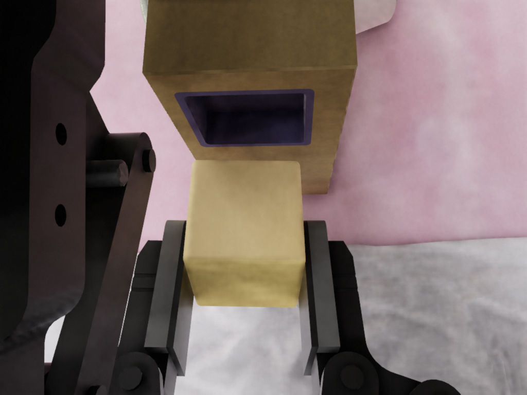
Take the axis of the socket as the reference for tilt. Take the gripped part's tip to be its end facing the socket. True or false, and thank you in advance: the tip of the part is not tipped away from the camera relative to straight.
False

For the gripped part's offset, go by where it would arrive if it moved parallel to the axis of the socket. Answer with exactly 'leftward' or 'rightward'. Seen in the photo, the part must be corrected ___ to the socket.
rightward

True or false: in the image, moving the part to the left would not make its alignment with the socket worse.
False

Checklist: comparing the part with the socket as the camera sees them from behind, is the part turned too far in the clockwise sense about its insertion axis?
Yes

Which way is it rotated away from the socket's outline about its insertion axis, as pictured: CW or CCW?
CW

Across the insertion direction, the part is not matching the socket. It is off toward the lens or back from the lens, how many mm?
Back from the lens, 15.5 mm.

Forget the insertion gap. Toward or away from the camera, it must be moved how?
Toward the camera
